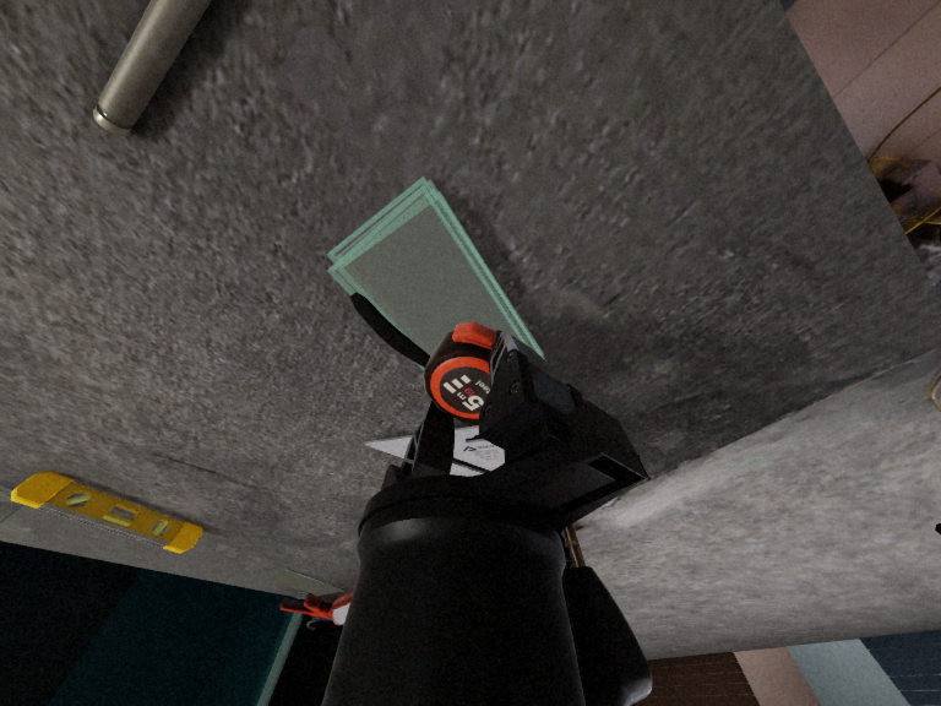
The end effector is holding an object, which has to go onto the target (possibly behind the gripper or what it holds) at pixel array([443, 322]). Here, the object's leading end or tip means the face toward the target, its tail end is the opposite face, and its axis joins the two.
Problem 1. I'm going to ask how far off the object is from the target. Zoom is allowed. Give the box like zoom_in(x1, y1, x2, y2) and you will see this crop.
zoom_in(220, 90, 600, 470)
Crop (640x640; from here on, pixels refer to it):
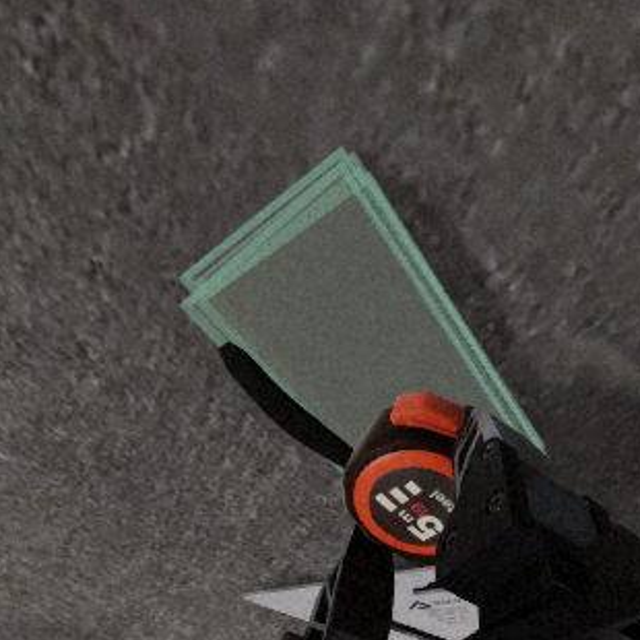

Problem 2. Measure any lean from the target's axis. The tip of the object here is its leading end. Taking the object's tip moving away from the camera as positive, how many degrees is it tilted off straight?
2°

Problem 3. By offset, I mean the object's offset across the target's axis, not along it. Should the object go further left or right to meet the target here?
right

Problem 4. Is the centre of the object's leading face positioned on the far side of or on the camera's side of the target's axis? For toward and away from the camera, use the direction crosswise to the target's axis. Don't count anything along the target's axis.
far side

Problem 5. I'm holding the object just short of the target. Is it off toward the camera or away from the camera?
It's off away from the camera.

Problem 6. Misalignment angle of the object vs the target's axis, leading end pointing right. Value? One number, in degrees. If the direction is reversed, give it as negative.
+7

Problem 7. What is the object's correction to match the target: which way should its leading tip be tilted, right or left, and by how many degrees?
Left, 7 degrees
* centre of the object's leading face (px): (362, 432)
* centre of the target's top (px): (375, 391)
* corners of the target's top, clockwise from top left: (173, 300), (343, 160), (540, 465), (395, 529)
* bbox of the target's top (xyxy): [173, 160, 540, 529]
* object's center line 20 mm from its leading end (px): (350, 458)
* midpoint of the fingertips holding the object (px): (412, 462)
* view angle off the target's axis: 31°
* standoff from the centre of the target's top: 13.3 mm
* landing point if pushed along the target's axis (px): (366, 415)
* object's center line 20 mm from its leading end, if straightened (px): (355, 460)
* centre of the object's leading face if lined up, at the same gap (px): (372, 407)
